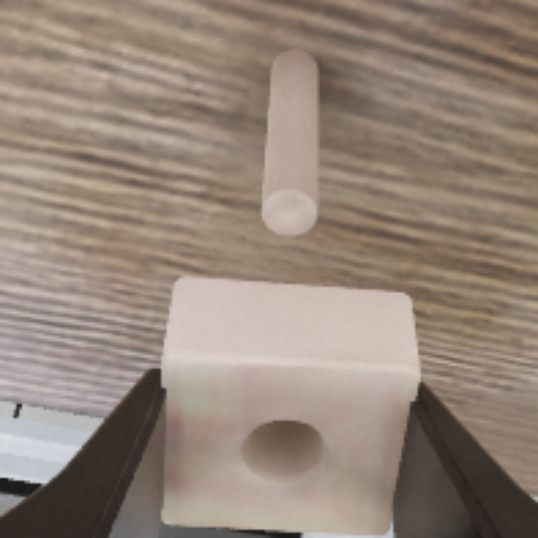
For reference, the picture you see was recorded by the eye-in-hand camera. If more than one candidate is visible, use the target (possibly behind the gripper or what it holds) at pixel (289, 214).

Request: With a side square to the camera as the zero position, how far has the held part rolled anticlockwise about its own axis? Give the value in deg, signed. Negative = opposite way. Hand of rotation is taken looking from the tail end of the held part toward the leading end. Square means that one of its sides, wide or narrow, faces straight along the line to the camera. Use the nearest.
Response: -4

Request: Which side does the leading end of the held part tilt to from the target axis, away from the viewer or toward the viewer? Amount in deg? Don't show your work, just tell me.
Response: 1° away

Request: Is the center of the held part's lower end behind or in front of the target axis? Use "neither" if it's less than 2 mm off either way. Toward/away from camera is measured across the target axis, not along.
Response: Behind

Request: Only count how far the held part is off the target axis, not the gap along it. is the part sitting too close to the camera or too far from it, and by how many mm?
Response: too far from the camera, 4 mm
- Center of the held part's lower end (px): [286, 370]
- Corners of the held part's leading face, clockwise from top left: [174, 274], [413, 292], [383, 454], [168, 441]
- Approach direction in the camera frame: [-0.05, -0.57, 0.82]
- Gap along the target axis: 32 mm
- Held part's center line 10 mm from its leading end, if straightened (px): [284, 423]
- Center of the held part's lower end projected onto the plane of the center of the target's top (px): [291, 234]
